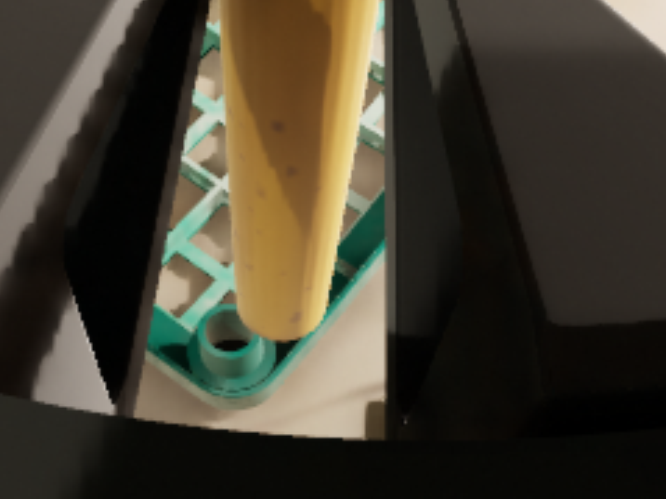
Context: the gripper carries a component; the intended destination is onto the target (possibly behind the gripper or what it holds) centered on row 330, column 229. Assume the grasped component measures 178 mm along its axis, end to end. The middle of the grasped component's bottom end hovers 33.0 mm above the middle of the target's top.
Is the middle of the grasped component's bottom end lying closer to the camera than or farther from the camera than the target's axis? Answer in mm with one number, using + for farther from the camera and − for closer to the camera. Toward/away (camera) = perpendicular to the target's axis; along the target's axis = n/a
-2.6

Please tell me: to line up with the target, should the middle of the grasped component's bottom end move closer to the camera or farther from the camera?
Farther

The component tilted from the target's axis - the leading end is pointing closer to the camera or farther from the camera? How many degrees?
1 degree farther

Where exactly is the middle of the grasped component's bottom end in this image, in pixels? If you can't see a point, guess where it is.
[281, 302]

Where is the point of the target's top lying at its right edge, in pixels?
[261, 330]

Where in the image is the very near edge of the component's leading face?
[283, 341]

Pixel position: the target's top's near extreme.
[230, 358]

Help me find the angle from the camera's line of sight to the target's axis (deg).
16

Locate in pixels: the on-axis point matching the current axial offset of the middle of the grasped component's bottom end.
[224, 293]

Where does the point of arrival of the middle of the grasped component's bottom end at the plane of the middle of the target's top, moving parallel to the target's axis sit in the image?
[280, 338]

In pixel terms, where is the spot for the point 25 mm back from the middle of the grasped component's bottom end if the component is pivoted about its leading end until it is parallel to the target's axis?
[282, 268]
